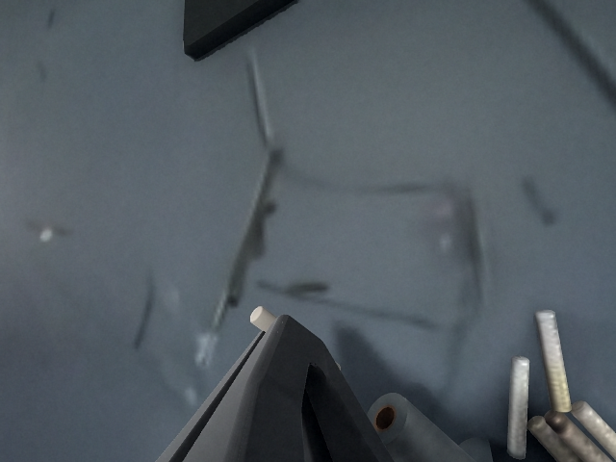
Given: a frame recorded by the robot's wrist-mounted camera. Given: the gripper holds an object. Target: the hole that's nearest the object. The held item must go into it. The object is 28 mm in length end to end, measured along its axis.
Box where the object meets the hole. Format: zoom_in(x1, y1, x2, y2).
zoom_in(230, 252, 440, 462)
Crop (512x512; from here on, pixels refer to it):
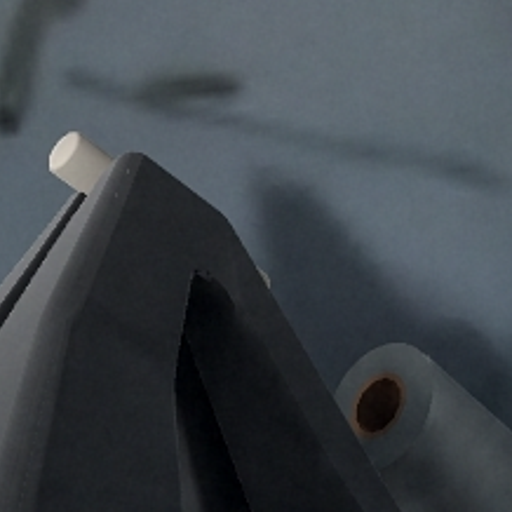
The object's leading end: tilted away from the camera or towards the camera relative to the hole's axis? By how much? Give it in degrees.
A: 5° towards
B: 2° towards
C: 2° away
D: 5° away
D
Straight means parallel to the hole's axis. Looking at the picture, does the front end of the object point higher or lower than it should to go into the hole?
higher
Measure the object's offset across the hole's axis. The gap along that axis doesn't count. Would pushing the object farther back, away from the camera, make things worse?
Yes
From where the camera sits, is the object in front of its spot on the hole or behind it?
behind
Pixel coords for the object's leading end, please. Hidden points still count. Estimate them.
[257, 295]
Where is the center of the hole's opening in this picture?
[378, 404]
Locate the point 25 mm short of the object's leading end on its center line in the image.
[84, 165]
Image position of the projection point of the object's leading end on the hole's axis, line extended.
[294, 333]
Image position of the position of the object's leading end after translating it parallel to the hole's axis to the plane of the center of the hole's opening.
[334, 361]
